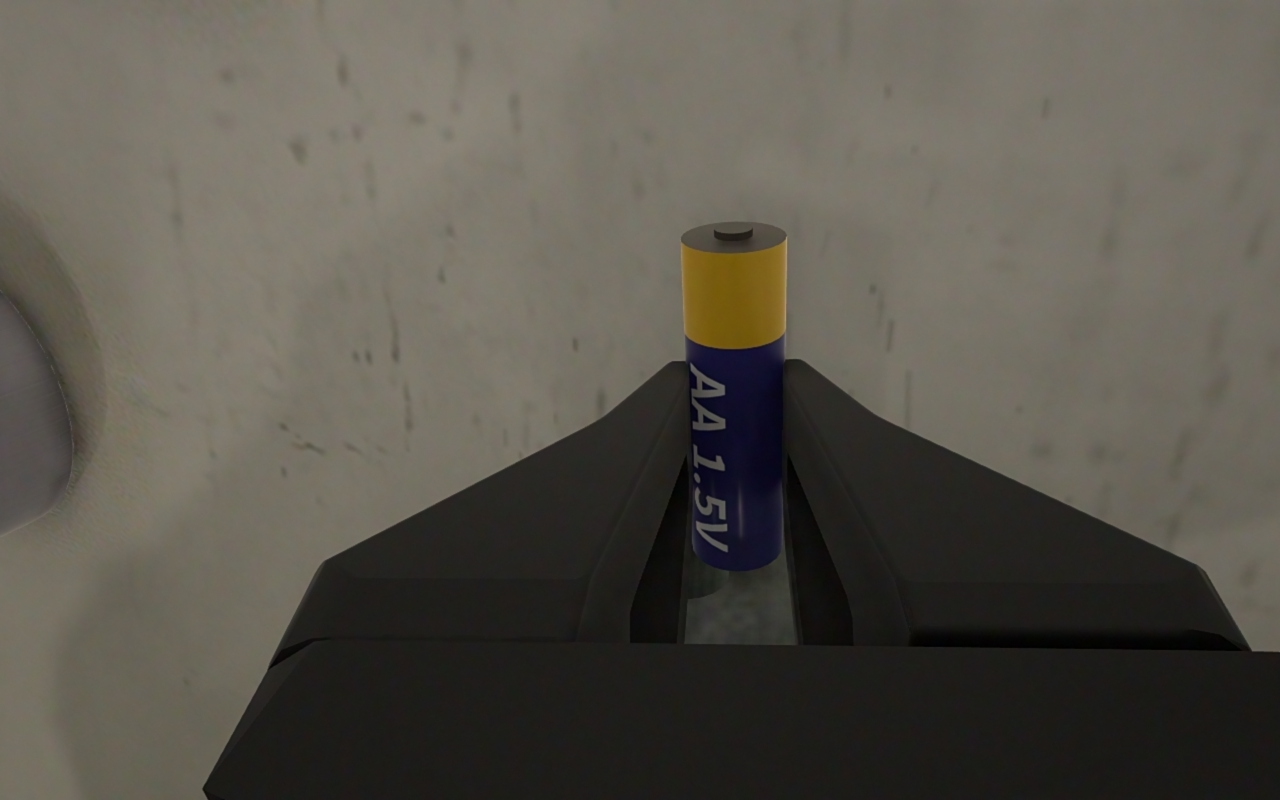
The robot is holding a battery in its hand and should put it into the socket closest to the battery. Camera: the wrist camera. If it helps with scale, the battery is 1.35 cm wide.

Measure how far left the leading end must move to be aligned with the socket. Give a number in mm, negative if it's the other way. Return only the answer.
8.3
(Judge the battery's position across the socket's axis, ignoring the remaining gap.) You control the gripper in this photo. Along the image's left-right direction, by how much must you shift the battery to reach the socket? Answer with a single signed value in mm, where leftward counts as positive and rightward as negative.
+8.3 mm
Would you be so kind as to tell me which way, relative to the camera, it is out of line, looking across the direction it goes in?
Away from the camera
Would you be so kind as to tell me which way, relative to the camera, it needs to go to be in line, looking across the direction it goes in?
Toward the camera
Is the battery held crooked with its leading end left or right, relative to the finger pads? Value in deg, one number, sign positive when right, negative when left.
0
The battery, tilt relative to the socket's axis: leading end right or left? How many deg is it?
right, 5°
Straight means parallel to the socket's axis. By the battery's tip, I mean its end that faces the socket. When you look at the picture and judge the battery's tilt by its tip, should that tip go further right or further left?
The tip should go further left.
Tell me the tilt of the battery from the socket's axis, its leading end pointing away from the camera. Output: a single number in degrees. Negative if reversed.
3
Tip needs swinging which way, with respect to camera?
Toward the camera.
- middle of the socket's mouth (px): (680, 569)
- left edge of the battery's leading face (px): (692, 544)
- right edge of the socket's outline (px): (729, 573)
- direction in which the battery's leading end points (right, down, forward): [0.06, 0.89, 0.45]
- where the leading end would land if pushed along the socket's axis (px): (735, 564)
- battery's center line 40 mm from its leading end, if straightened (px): (759, 293)
